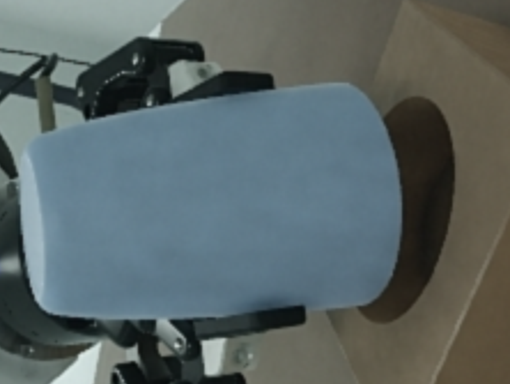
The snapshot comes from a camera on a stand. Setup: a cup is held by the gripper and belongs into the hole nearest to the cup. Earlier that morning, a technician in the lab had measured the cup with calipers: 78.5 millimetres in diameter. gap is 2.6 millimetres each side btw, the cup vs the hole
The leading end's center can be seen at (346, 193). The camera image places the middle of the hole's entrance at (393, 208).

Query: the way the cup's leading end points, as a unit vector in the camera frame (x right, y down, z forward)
[0.90, -0.08, 0.42]
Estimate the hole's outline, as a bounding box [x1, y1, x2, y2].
[344, 96, 454, 323]
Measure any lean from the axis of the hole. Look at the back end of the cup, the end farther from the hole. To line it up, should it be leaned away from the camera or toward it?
Away
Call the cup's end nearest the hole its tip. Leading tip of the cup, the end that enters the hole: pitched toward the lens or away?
Away
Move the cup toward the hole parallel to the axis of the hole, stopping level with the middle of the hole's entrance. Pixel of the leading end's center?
(399, 204)
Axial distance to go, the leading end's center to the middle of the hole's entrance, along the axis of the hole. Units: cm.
2.10 cm
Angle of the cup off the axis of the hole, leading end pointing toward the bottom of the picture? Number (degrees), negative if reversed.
-16
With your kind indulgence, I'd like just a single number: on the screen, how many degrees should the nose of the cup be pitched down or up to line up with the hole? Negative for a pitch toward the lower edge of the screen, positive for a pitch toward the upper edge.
-16°
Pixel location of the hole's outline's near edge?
(449, 220)
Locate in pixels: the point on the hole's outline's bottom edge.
(370, 321)
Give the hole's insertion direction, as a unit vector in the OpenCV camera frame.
[0.92, 0.20, 0.35]
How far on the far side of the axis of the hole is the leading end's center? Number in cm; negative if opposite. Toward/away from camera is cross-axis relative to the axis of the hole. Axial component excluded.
-0.38
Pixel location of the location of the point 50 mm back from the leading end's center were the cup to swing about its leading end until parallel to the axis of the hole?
(211, 166)
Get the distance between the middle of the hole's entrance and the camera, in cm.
33.6 cm
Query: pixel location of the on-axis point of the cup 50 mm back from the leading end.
(212, 207)
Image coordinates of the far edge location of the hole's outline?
(349, 199)
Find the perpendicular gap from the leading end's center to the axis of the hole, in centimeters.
0.41 cm
